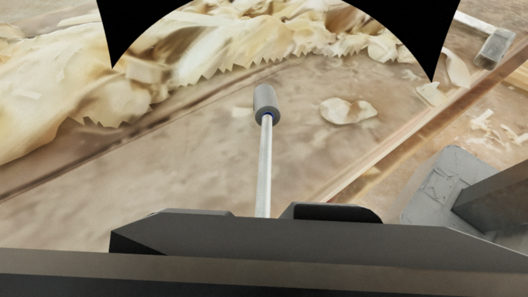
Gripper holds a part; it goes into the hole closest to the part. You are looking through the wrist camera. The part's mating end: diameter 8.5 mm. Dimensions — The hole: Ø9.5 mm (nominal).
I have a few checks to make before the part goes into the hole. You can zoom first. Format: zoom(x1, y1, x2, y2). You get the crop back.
zoom(200, 80, 300, 180)
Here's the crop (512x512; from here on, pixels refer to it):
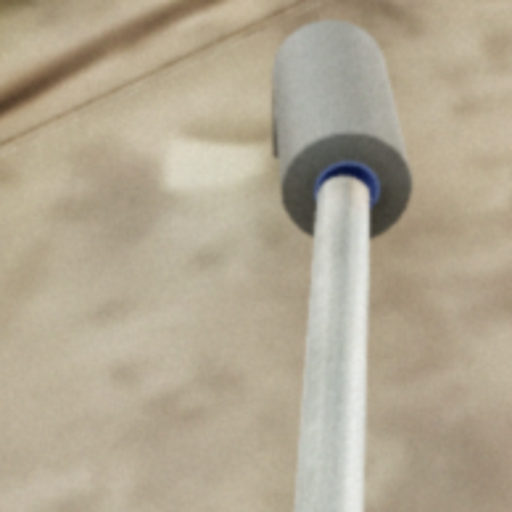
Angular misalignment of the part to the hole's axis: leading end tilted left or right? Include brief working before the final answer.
Leading end at (343, 194)
50 mm back along its center line: (332, 420)
If it were straight, that would be at (375, 406)
The difference has a component of 45.1 px left
At about 7.84 px/mm, that's 45.1 / 7.84 = 5.8 mm
Its back end leans asin(5.8 / 50) = 7° that way, so its leading end points right
So: right
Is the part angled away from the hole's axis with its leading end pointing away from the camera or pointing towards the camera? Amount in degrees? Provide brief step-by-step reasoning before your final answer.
If it were straight, the part would be seen about 33° from end-on
It's seen about 35° from end-on
Its back end leans 35 - 33 = 2° away from the camera, so its leading end points towards the camera
So: 2° towards
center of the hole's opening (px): (347, 190)
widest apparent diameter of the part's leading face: 52 px
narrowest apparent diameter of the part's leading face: 43 px
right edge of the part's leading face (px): (370, 192)
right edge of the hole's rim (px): (376, 186)
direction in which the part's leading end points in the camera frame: [0.04, -0.68, 0.73]
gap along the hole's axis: 1.7 mm
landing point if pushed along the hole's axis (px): (342, 189)
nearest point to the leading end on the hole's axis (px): (347, 196)
